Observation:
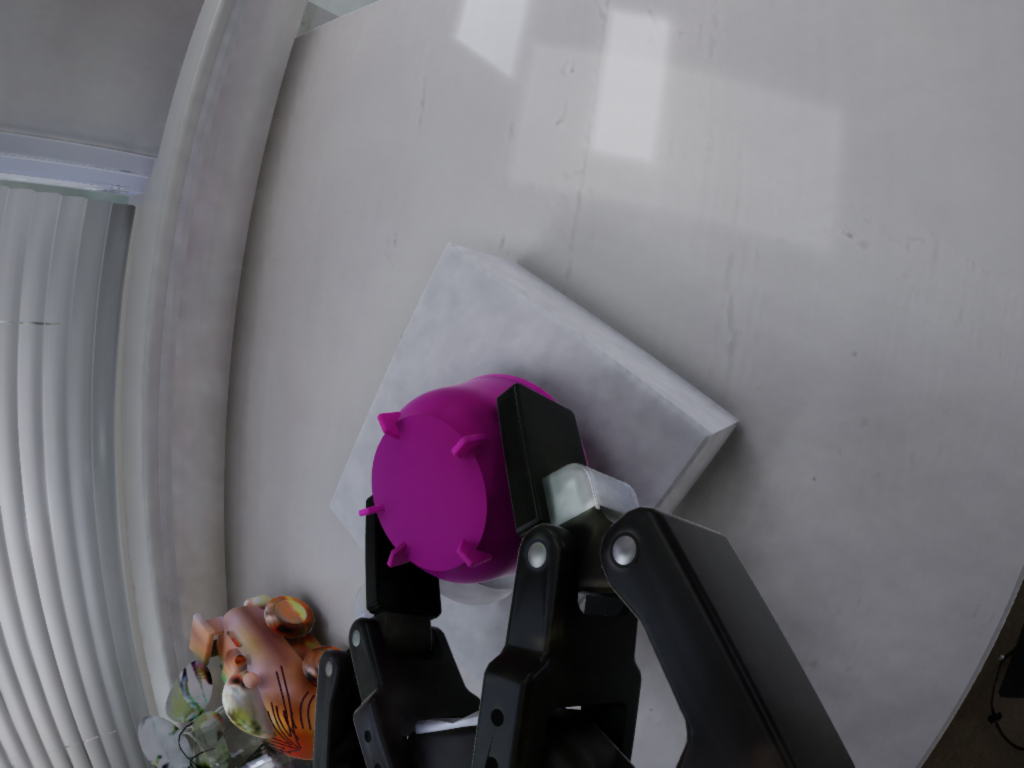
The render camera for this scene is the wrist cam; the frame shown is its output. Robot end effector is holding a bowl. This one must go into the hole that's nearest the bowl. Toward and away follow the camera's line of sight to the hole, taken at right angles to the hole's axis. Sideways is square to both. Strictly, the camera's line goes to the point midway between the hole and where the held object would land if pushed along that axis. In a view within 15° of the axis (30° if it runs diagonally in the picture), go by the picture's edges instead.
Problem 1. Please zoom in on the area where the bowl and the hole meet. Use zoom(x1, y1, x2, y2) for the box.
zoom(320, 250, 770, 700)
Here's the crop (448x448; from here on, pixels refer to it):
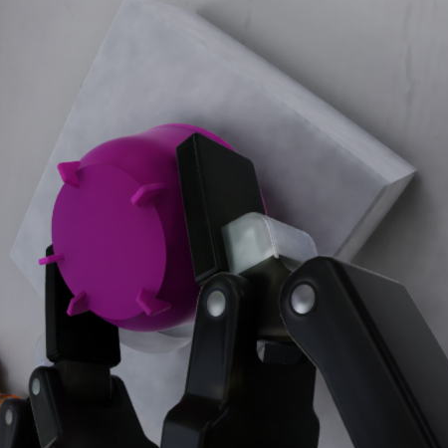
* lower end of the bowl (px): (177, 225)
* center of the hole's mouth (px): (134, 264)
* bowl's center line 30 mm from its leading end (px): (107, 242)
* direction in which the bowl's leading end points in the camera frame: [0.57, -0.01, 0.82]
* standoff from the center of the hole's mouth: 7.3 mm
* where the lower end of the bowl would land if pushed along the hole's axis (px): (191, 221)
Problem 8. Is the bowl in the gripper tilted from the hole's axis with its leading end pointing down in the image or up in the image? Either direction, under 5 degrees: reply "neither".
neither
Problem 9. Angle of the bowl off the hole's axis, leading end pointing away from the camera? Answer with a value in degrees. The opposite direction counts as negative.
0
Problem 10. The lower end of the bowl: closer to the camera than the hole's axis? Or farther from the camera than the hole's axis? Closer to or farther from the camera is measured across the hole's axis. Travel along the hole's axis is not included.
closer
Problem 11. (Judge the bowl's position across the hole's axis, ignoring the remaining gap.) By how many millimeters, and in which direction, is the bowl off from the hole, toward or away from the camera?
27.9 mm toward the camera
